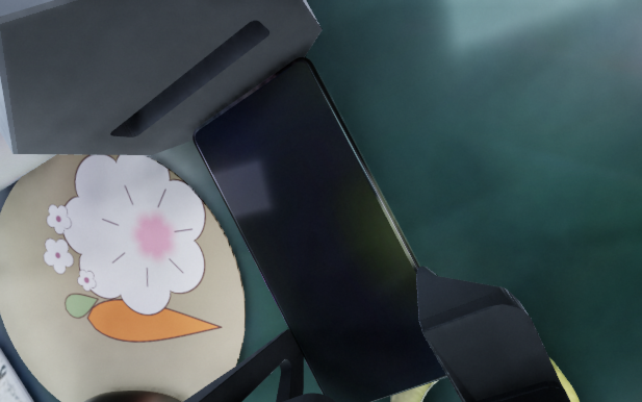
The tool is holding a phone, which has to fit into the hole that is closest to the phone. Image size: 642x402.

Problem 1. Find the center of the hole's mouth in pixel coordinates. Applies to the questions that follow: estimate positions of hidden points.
(187, 85)
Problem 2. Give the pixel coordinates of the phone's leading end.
(247, 96)
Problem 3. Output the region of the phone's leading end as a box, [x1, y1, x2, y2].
[190, 52, 307, 132]
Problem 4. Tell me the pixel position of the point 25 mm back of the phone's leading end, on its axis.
(271, 142)
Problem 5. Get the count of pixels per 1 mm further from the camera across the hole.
1.3
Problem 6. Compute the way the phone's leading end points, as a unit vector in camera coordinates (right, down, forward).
[-0.46, -0.89, 0.02]
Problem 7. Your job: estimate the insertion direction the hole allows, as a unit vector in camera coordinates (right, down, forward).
[-0.49, -0.87, -0.02]
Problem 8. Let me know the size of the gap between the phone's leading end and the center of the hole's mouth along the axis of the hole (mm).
2.5
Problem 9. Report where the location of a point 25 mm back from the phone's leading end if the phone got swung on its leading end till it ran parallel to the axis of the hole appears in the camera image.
(272, 141)
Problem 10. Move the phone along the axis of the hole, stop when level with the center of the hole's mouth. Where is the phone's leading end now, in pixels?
(244, 91)
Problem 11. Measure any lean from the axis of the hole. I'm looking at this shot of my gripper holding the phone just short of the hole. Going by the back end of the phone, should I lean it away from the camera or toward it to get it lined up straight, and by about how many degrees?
Away from the camera, 2°
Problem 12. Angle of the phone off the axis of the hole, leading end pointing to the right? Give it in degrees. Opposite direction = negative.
2
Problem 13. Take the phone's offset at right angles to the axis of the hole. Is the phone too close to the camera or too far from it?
Too far
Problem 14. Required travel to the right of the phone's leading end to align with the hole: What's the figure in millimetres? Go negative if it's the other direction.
-20.0
